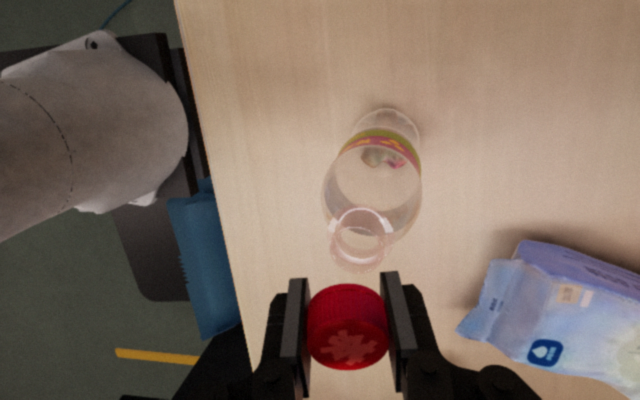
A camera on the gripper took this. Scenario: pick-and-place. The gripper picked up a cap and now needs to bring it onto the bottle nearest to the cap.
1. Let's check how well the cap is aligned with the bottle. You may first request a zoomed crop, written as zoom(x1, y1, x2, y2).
zoom(260, 190, 450, 380)
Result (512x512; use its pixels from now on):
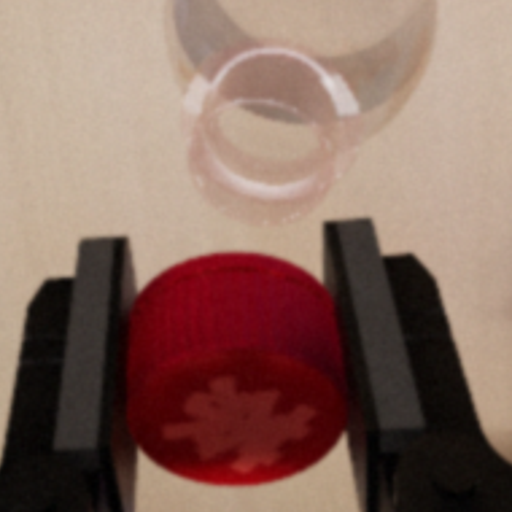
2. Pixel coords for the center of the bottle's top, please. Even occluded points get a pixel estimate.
[259, 163]
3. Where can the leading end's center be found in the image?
[232, 325]
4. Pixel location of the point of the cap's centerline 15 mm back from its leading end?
[238, 416]
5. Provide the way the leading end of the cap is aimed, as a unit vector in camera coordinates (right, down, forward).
[0.00, -0.55, 0.83]
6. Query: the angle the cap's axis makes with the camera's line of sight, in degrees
49.4 deg
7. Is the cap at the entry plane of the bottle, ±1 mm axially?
no
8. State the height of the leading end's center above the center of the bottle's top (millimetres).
35 mm
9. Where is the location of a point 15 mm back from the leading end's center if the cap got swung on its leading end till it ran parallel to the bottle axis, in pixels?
[215, 396]
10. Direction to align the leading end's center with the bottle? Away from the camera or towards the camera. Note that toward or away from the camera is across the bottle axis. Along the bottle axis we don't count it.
towards
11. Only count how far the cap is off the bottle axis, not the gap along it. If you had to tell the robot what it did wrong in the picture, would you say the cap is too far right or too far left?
I'd say it's too far right.
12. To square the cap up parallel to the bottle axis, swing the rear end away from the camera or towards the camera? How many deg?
towards, 10.7 deg
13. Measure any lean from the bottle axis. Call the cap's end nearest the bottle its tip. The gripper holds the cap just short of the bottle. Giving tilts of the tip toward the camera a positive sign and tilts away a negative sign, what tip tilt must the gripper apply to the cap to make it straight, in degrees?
-10.7°
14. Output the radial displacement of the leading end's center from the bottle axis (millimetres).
7 mm
